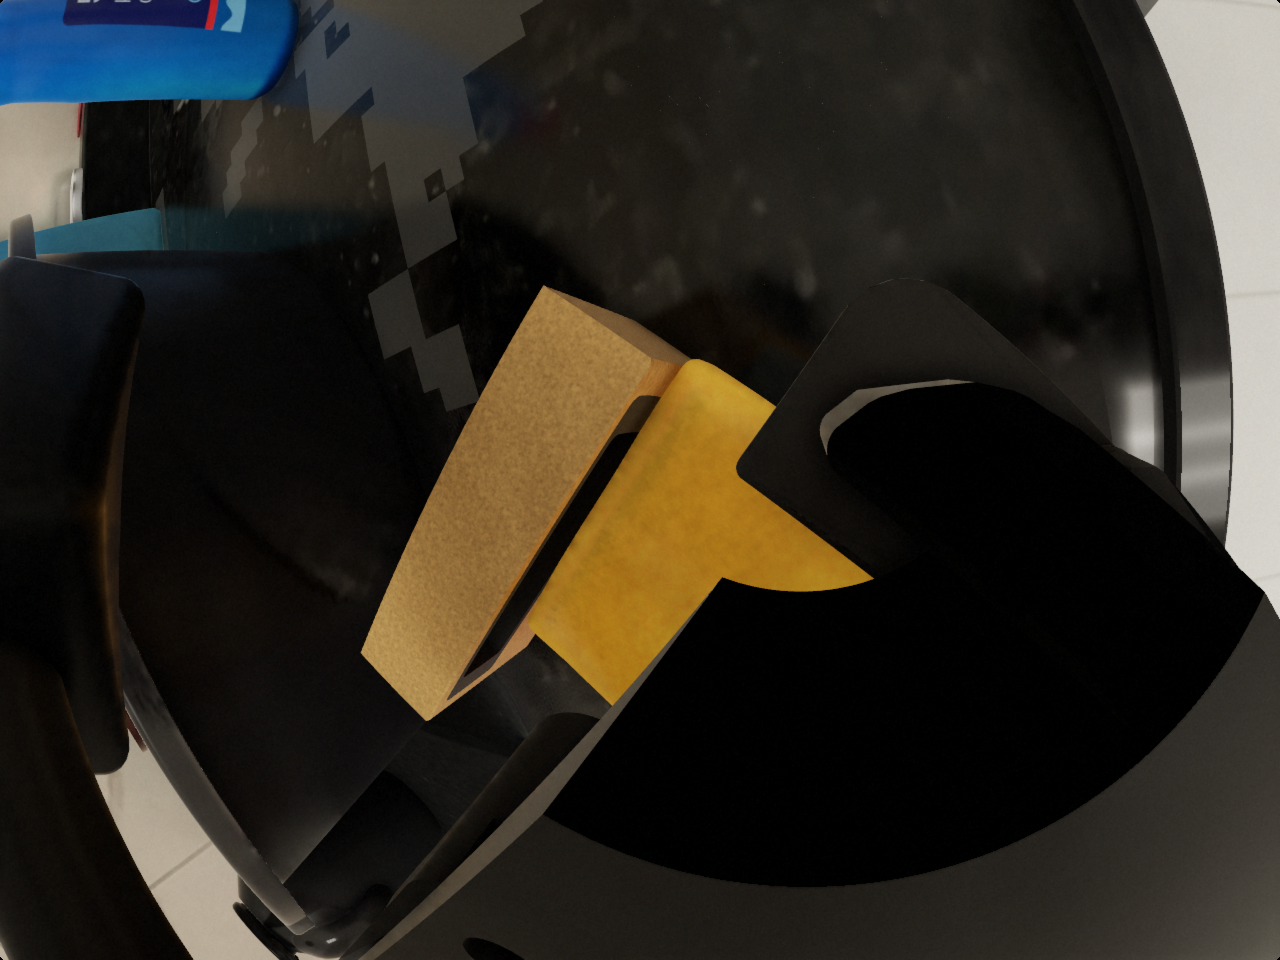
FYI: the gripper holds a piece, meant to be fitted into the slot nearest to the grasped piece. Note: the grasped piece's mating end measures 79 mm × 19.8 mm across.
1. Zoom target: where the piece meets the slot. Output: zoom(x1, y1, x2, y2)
zoom(80, 90, 850, 860)
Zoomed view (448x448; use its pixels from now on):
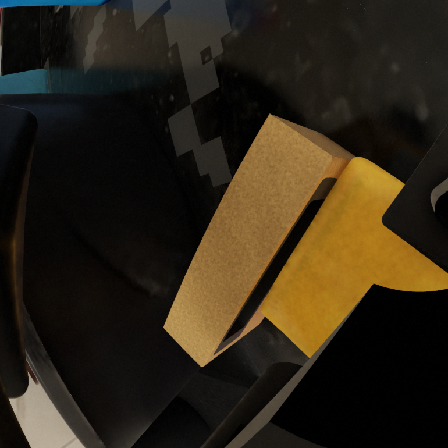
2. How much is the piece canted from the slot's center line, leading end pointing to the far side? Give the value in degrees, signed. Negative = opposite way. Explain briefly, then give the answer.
If it were straight, the piece would be seen about 78° from end-on
It's seen about 69° from end-on
Its back end leans 78 - 69 = 9° to the near side, so its leading end points to the far side
Final answer: 9
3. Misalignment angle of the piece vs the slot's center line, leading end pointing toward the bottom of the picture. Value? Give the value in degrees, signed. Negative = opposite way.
-2
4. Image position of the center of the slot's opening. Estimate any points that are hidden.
(271, 276)
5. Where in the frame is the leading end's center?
(310, 237)
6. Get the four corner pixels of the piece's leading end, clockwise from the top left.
(351, 153), (368, 162), (280, 299), (256, 308)
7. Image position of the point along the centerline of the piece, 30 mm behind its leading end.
(366, 283)
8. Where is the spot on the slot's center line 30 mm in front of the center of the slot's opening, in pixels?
(326, 321)
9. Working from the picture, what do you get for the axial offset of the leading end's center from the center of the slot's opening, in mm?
3.1 mm
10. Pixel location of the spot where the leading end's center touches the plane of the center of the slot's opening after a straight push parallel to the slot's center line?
(305, 232)
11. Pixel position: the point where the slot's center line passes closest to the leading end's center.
(276, 280)
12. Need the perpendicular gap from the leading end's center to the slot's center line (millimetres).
23.3 mm
